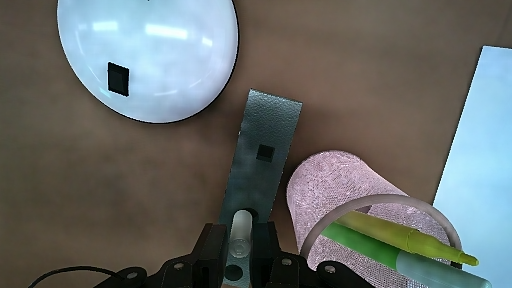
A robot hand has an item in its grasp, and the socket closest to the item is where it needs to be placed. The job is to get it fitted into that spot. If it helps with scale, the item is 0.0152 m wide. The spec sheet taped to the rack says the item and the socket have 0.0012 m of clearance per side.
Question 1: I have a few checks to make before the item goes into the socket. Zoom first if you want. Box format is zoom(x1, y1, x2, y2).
zoom(200, 170, 300, 270)
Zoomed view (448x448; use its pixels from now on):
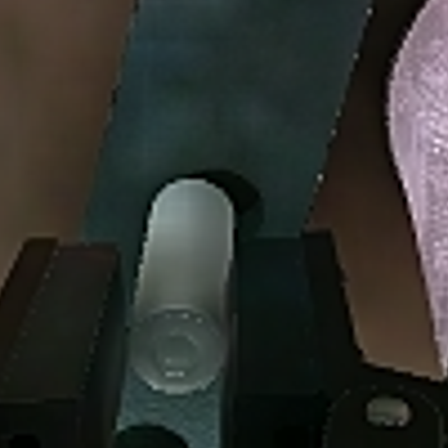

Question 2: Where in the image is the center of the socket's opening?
(216, 211)

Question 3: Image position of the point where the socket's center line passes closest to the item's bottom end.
(215, 219)

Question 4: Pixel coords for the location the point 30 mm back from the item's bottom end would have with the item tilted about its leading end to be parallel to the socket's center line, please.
(177, 319)

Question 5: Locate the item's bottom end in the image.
(192, 215)

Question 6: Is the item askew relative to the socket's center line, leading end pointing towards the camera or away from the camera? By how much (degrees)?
away, 1°

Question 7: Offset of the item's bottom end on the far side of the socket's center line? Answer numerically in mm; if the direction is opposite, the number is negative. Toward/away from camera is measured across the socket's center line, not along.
0

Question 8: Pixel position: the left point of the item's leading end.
(151, 210)

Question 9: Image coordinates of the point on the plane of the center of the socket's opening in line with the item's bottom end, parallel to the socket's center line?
(193, 207)

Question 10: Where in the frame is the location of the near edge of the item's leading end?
(197, 178)

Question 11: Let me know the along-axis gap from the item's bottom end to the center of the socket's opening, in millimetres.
3 mm
